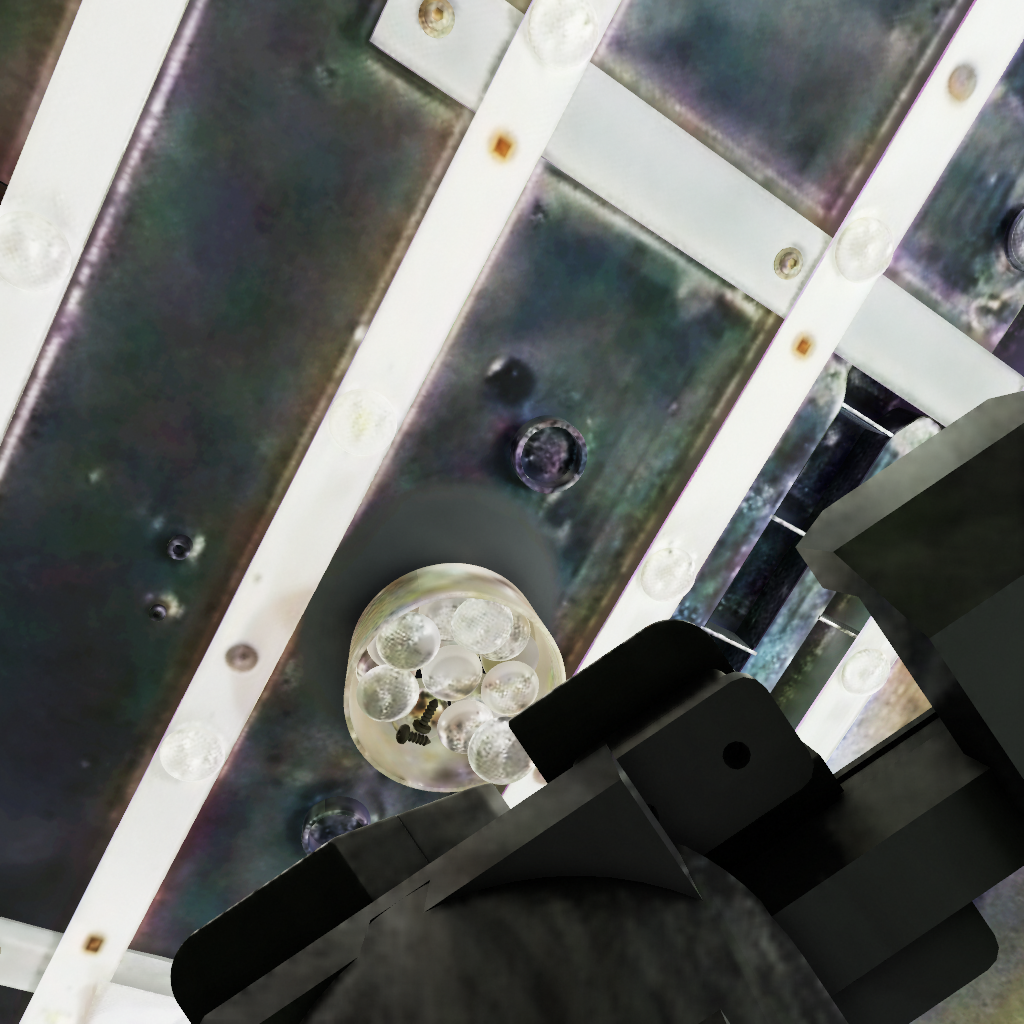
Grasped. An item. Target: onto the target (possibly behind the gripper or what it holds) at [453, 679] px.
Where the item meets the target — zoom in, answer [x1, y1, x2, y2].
[360, 610, 570, 820]
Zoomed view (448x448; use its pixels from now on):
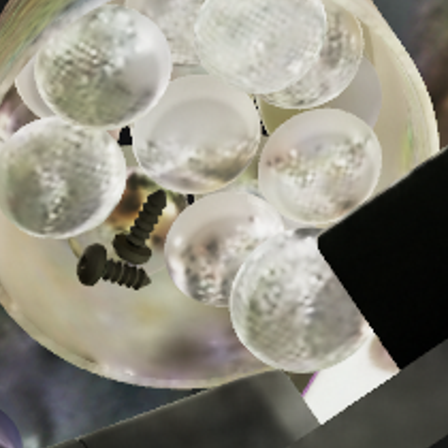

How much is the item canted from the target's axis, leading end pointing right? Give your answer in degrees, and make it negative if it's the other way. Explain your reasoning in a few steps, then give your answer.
Leading end at [305, 295]
10 mm back along its center line: [319, 346]
If it were straight, that would be at [323, 354]
The difference has a component of 2.3 px left
At about 10.37 px/mm, that's 2.3 / 10.37 = 0.2 mm
Its rear end leans asin(0.2 / 10) = 1° that way, so its leading end points right
Answer: 1

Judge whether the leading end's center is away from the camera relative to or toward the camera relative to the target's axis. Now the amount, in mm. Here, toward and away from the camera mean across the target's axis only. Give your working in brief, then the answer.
Leading end at [305, 295], target at [200, 148]
Gap along the axis ≈ 31.7 mm
Pushed straight on, it lands at [259, 143]
Its miss has a component of 11.7 px away from the camera
Scale that way ≈ 7.33 px/mm
Offset = 11.7 / 7.33 = 1.6 mm
Answer: away, 1.6 mm

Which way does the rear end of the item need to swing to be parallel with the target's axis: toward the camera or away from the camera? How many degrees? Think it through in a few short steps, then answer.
If it were straight, the item would be seen about 35° from end-on
It's seen about 30° from end-on
Its rear end leans 35 - 30 = 5° toward the camera, so its leading end points away from the camera
Answer: away, 5°

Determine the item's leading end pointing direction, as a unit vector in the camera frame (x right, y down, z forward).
[-0.14, -0.20, 0.97]

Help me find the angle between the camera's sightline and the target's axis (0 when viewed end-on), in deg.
30°

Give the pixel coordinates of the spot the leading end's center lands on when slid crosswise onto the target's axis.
[236, 302]
